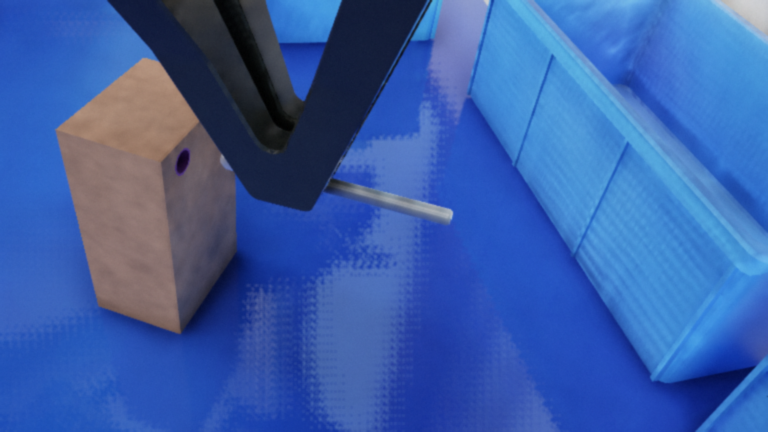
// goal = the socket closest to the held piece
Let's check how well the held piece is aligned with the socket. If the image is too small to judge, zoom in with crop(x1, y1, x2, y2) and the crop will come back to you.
crop(130, 90, 370, 330)
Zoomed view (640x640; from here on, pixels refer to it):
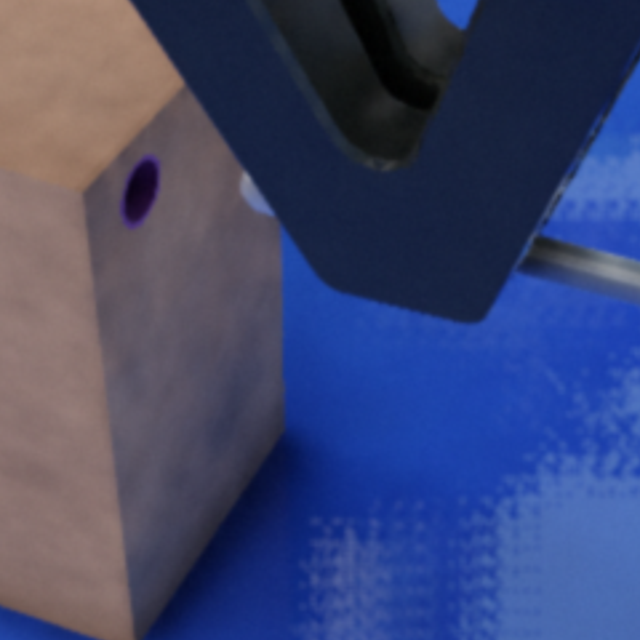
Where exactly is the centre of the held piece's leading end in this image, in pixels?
[247, 179]
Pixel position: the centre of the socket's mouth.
[141, 191]
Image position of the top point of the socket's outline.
[151, 159]
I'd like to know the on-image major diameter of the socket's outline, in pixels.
65
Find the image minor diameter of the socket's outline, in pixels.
28
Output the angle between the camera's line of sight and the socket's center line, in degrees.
65
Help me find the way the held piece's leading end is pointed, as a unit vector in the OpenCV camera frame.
[-0.95, -0.26, 0.18]
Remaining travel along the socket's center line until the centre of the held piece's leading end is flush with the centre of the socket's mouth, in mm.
9.5 mm
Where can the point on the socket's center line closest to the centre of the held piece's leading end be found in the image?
[251, 225]
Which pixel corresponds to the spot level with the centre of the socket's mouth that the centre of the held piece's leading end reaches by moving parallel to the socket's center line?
[133, 144]
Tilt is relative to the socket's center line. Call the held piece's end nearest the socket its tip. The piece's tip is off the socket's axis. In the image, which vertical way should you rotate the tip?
Up
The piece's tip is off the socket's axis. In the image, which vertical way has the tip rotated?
Down
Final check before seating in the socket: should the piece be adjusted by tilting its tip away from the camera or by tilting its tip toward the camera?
It should be adjusted by tilting its tip 3° toward the camera.
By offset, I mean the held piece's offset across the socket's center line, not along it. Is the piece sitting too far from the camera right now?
No
